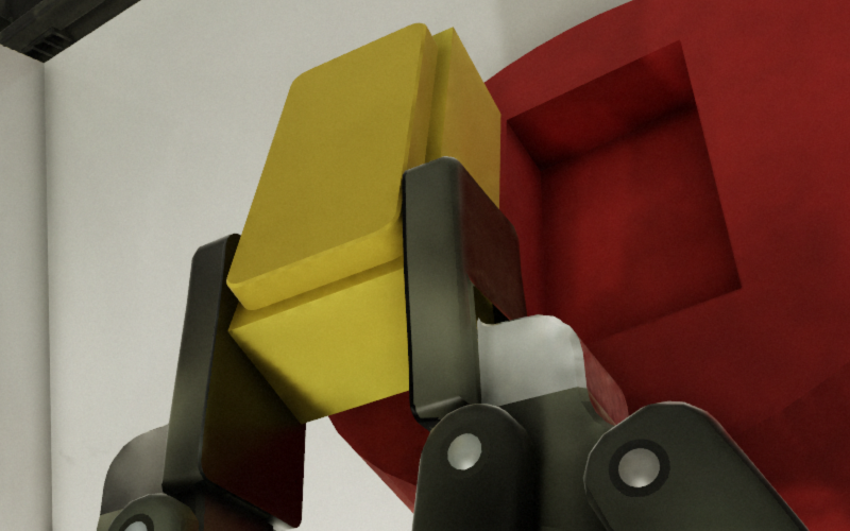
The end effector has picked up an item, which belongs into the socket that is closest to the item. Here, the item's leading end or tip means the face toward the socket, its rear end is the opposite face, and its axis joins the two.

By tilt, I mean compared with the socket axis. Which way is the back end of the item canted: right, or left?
It's canted right.
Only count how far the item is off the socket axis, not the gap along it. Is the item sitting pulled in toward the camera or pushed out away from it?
Pulled in toward the camera, 4 mm.
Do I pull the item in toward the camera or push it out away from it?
Push it out away from the camera, 4 mm.
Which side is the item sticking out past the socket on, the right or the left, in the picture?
left
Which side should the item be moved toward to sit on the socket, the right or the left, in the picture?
right
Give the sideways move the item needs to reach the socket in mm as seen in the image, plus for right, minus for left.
+32 mm
